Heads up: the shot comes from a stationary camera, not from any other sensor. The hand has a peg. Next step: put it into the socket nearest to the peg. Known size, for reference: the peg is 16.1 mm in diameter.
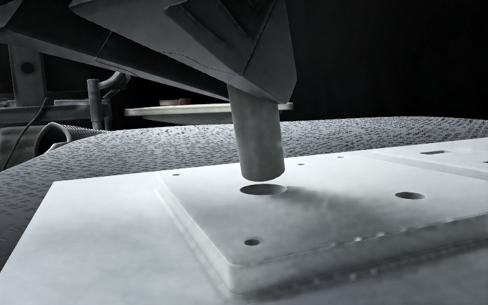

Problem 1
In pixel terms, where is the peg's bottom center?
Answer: [263, 172]

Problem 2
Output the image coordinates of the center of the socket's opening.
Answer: [263, 188]

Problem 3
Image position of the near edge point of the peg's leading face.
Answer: [264, 182]

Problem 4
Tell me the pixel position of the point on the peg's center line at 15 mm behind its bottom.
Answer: [258, 134]

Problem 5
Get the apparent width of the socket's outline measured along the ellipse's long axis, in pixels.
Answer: 47 px

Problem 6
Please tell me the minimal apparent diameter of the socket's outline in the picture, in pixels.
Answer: 11 px

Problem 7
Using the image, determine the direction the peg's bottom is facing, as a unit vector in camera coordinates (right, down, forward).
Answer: [0.14, 0.91, 0.38]

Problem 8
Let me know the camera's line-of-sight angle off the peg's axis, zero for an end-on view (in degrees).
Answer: 64°

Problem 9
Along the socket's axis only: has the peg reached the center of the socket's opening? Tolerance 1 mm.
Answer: no

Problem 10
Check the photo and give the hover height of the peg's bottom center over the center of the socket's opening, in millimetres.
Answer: 6.2 mm

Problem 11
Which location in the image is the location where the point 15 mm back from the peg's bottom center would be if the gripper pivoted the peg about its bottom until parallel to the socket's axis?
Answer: [262, 131]

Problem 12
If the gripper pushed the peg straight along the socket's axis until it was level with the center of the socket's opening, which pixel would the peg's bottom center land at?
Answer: [263, 188]

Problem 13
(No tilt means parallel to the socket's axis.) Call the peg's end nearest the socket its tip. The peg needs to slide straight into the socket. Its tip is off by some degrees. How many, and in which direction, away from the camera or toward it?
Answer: 15 degrees, away from the camera.

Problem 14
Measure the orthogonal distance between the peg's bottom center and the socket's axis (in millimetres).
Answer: 0.6 mm
